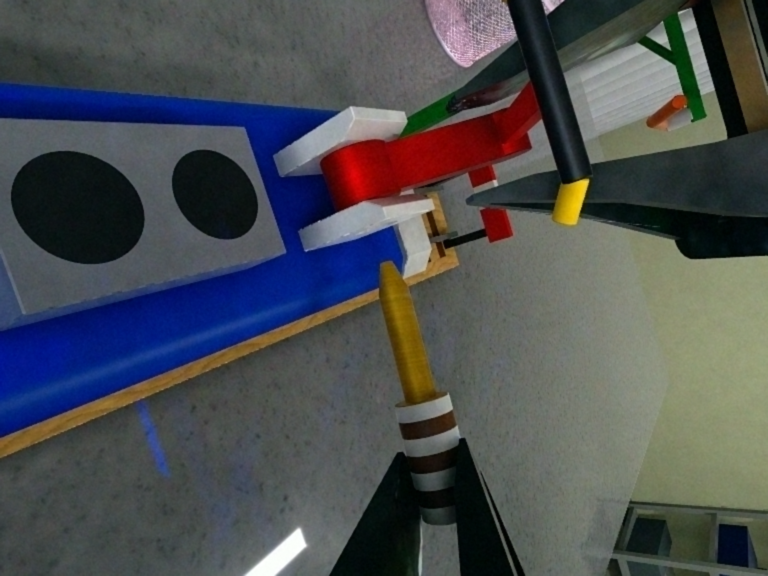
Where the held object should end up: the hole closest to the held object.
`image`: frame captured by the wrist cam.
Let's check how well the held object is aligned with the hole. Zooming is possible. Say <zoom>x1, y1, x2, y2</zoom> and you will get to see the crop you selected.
<zoom>310, 170, 500, 360</zoom>
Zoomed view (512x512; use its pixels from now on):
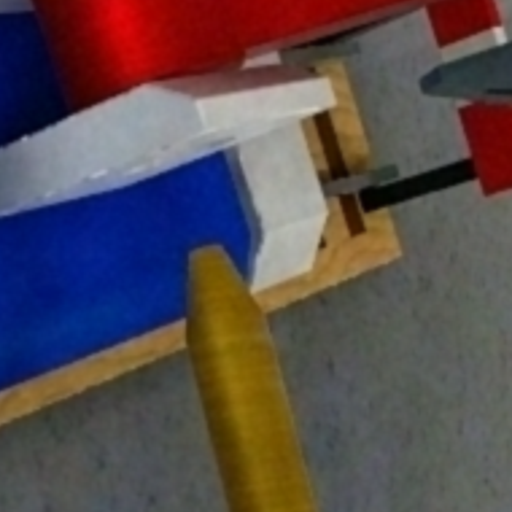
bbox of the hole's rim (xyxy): [131, 138, 230, 169]
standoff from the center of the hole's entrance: 9 mm
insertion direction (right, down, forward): [-0.29, -0.95, -0.07]
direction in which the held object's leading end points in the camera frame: [-0.25, -0.96, 0.12]

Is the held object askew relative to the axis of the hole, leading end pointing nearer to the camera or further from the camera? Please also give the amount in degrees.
11° further

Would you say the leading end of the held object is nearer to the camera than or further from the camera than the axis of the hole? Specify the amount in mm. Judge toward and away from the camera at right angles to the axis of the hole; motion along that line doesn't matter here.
Hard to tell from this view: probably between 14 mm nearer and 4 mm further. I'd look again from closer, or from another side.

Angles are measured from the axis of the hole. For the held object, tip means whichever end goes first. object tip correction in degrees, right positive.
-2

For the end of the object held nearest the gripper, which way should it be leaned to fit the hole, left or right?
right
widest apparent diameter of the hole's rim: 103 px
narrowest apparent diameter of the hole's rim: 6 px
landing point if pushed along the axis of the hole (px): [176, 153]
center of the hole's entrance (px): [180, 153]
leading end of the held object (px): [205, 249]
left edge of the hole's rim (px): [130, 169]
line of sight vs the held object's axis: 80°
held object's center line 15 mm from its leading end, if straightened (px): [250, 398]
